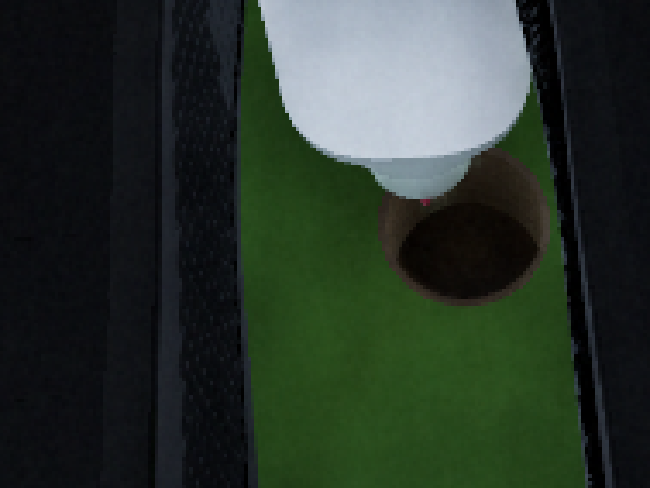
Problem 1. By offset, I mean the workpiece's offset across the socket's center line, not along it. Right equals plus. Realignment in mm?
2.5 mm

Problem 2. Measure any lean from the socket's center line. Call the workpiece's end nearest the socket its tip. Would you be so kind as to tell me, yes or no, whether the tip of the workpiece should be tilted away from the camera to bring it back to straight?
Yes

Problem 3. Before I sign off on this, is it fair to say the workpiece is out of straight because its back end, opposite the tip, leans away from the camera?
Yes

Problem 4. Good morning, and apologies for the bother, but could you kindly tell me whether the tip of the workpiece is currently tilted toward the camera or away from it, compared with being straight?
Toward

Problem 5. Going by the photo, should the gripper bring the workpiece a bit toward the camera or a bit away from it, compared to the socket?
A bit toward the camera, 1.4 mm.
